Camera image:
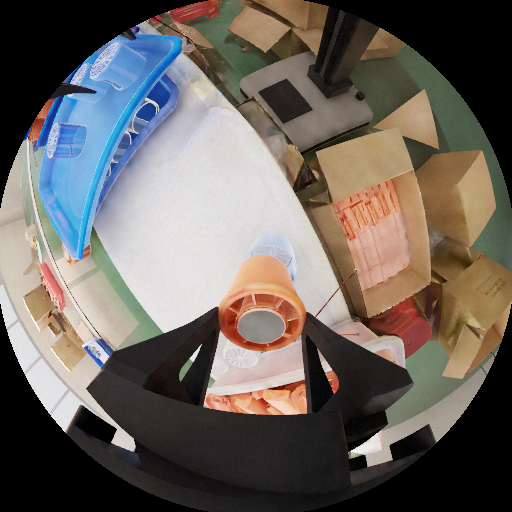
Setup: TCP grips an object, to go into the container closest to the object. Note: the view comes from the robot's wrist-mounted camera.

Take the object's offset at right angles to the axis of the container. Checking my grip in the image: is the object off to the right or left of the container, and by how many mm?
Left, 4.0 mm
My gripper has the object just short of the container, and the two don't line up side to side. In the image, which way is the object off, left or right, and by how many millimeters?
Left, 4.0 mm
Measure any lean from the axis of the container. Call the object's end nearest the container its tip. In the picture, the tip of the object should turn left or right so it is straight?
right
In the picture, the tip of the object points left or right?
left
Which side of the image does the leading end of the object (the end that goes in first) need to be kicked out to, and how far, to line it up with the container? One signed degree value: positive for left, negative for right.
-5.6°
